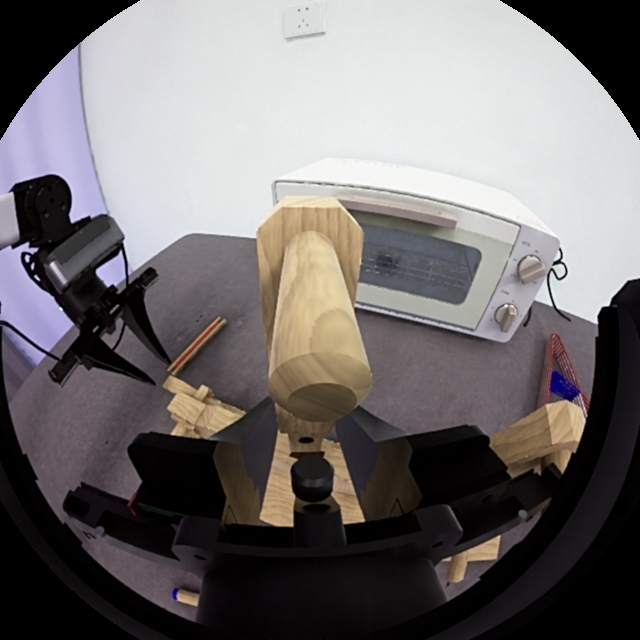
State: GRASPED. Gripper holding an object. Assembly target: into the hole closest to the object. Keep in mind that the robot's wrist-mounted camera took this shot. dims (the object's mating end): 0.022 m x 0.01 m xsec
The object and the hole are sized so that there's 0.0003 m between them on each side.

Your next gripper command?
Tilt the object's top 5° to the left and 7° nearer to the camera, pivoting on its leading end. Roll it 22° clockwise, as seen from its top. Move the object 2.7 mm nearer to the camera. Then push it straight in.
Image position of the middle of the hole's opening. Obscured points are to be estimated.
[307, 454]
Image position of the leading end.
[305, 445]
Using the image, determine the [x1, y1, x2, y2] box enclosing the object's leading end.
[289, 439, 322, 452]
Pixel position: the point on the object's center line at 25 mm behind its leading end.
[305, 429]
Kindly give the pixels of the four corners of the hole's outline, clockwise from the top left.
[294, 442], [324, 452], [319, 465], [289, 455]
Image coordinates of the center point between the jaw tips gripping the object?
[305, 401]
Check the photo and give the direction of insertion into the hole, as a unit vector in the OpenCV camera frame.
[0.01, 0.72, 0.69]
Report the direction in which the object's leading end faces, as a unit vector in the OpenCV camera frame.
[-0.05, 0.80, 0.60]
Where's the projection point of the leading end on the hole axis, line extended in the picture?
[306, 449]
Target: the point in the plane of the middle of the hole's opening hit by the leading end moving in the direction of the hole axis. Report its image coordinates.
[306, 450]
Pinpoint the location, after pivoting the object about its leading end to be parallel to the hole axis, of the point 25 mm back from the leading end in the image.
[303, 433]
